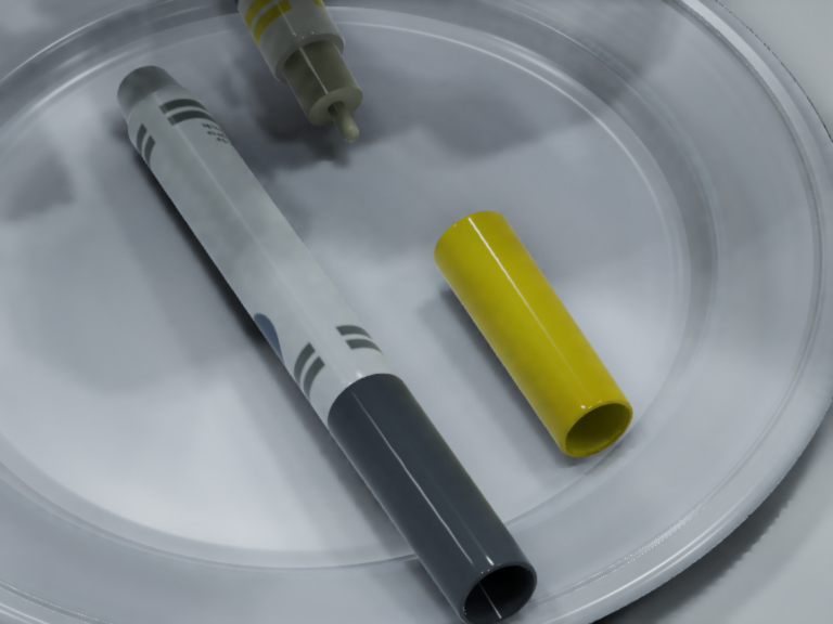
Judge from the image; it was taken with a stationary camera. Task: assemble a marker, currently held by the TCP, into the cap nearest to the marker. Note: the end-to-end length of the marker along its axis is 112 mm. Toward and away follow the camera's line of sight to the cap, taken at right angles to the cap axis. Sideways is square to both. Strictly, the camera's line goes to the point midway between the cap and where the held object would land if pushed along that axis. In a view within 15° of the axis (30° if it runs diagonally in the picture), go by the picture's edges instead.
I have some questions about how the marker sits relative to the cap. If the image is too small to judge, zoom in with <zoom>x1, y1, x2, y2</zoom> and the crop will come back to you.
<zoom>160, 0, 620, 460</zoom>
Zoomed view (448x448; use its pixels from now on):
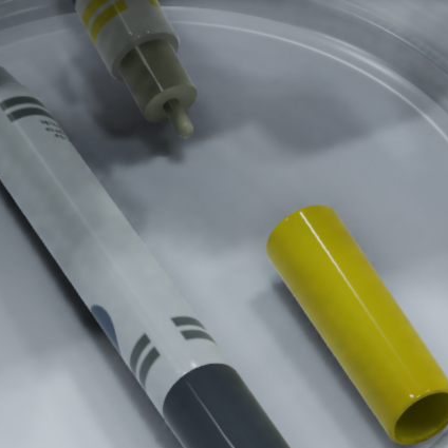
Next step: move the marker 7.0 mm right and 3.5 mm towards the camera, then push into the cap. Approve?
Not yet. Tilt the marker's rear end 4° left and 8° away from the camera, pivoting on its leading end. Then make that move, and push it straight in.
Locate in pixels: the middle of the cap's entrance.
(301, 235)
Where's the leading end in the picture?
(188, 135)
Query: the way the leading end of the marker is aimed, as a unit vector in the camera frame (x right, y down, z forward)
[0.43, 0.79, -0.45]
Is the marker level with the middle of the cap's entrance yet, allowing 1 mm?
no
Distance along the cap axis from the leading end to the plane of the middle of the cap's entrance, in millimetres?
35.4 mm
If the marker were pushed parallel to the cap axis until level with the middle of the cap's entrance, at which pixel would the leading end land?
(275, 266)
